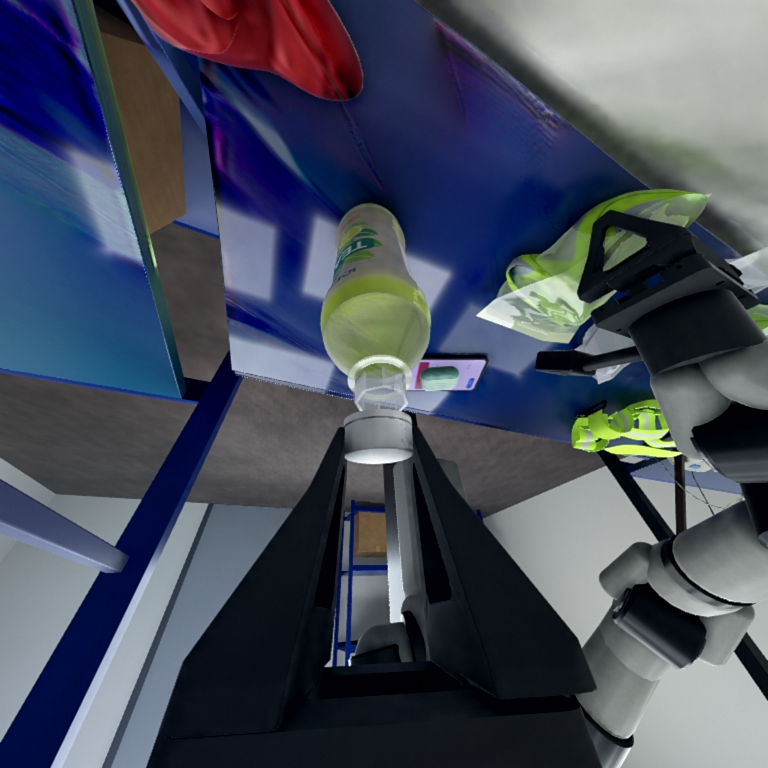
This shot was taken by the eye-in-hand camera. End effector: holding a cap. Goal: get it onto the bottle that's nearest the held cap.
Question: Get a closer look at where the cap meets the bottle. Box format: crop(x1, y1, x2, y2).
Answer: crop(320, 330, 440, 450)
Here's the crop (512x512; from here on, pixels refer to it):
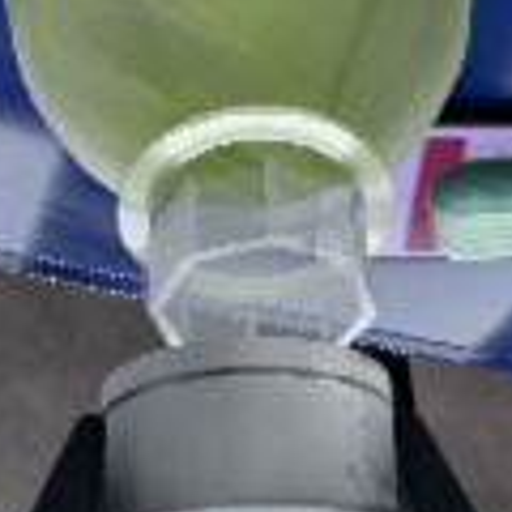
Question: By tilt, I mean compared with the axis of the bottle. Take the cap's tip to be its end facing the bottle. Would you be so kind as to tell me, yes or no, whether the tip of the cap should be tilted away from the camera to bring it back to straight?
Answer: Yes
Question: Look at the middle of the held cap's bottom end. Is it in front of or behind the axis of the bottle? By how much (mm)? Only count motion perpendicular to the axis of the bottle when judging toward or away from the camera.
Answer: behind, 7 mm
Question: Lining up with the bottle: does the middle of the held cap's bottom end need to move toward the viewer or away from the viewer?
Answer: toward
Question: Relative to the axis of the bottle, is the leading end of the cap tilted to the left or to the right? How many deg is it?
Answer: right, 1°
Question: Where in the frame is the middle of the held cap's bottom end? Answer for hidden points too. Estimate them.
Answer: (246, 392)
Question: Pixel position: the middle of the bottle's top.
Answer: (262, 311)
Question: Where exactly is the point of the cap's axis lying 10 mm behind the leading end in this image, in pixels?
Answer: (249, 484)
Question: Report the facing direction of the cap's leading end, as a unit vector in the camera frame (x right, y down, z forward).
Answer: [-0.04, -0.88, 0.48]
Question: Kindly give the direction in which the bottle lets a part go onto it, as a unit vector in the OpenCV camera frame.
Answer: [-0.05, -0.74, 0.68]
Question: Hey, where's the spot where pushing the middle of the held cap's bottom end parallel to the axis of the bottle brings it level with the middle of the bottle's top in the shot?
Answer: (245, 350)
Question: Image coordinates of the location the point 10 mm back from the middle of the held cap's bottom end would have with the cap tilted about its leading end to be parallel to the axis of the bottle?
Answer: (250, 475)
